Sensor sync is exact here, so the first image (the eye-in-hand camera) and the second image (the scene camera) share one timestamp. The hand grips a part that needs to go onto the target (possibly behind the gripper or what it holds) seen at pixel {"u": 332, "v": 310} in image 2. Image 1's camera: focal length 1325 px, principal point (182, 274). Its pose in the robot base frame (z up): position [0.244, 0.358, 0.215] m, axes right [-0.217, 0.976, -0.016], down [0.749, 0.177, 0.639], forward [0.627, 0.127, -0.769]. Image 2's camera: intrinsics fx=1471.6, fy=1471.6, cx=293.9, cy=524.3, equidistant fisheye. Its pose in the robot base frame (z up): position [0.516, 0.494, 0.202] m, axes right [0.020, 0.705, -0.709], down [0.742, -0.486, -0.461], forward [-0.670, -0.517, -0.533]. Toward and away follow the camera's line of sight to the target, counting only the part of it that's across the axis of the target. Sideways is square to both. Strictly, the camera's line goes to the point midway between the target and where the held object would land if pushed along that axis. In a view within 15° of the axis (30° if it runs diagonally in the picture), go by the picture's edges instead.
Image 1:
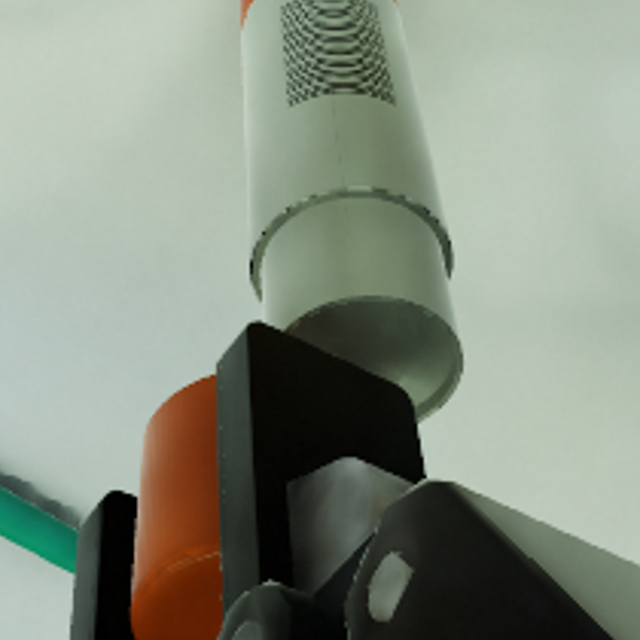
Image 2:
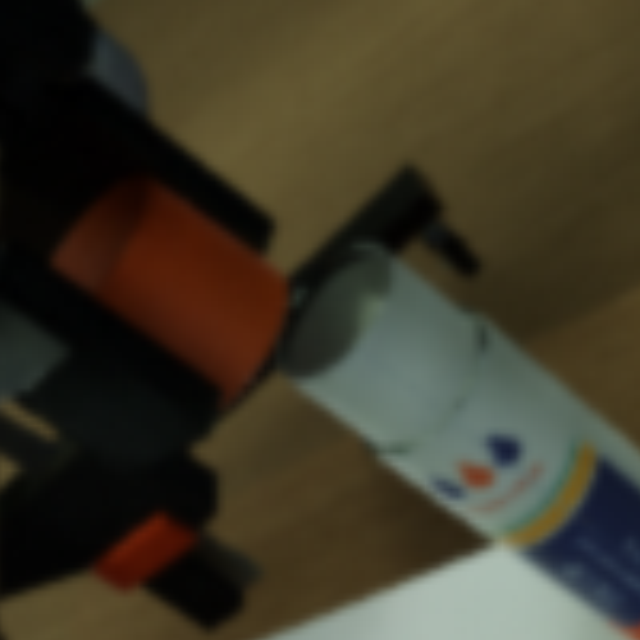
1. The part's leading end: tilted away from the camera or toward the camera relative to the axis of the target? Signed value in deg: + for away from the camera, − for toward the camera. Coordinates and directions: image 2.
-2

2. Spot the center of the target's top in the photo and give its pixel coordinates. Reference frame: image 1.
(364, 370)

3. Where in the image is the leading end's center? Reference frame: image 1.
(258, 453)

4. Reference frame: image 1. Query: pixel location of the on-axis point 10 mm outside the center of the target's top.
(372, 429)

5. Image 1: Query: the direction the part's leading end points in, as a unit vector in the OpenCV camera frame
[0.03, -0.61, 0.79]

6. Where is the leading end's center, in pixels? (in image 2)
(224, 347)

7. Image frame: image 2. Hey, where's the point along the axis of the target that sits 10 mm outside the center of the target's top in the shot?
(283, 273)

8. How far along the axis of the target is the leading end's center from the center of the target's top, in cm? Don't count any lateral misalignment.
1.03 cm

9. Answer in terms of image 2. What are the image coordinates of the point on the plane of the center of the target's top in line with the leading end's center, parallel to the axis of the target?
(275, 384)

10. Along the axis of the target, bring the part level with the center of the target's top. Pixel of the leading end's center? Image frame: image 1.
(255, 391)
